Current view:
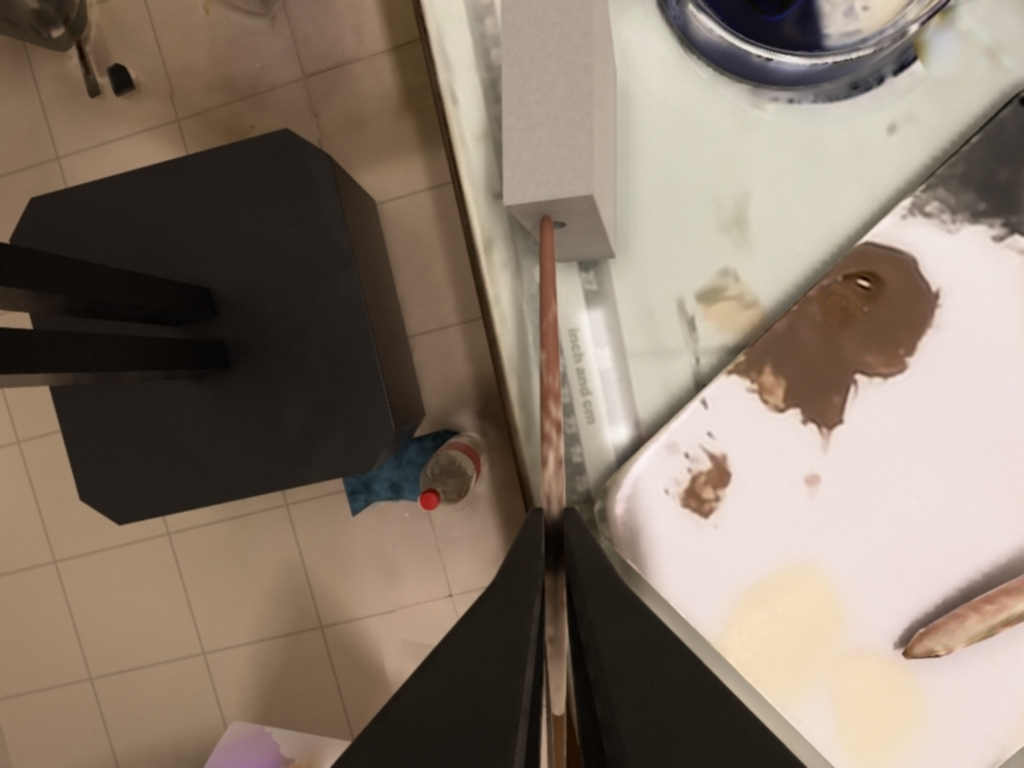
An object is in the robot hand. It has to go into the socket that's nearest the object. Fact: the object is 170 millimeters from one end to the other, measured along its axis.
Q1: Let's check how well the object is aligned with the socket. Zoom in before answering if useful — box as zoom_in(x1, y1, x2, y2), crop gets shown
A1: zoom_in(420, 130, 620, 330)
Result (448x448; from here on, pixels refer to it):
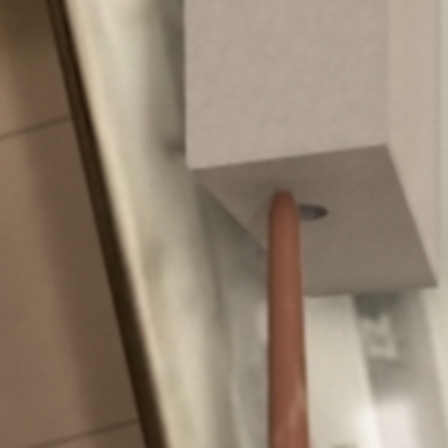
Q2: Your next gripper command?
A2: Swing the object's back end 8° toward the viewer, pivoting on its leading end. Move the object 1.7 mm to the right and 7.4 mm away from the viewer. Then guide it straight in.
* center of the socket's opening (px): (299, 213)
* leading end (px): (283, 192)
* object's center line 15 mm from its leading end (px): (286, 350)
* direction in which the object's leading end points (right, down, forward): [-0.04, -0.98, -0.19]
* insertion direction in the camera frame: [-0.01, -1.00, -0.05]
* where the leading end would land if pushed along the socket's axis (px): (283, 190)
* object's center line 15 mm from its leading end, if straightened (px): (284, 348)
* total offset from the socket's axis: 7.6 mm
